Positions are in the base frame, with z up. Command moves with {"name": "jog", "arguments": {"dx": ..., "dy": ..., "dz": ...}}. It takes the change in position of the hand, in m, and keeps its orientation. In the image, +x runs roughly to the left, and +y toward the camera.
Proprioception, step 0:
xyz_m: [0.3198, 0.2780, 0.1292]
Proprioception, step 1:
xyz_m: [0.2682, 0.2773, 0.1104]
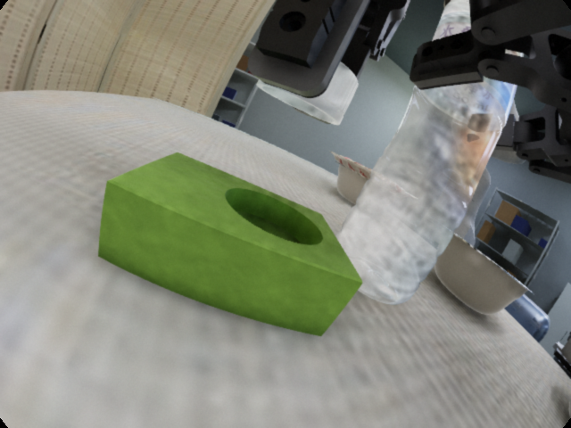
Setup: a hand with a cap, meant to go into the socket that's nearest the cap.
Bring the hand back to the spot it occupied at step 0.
{"name": "jog", "arguments": {"dx": 0.0516, "dy": 0.0007, "dz": 0.0188}}

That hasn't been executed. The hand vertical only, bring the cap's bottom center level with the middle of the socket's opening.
{"name": "jog", "arguments": {"dx": 0.0000, "dy": 0.0000, "dz": -0.0362}}
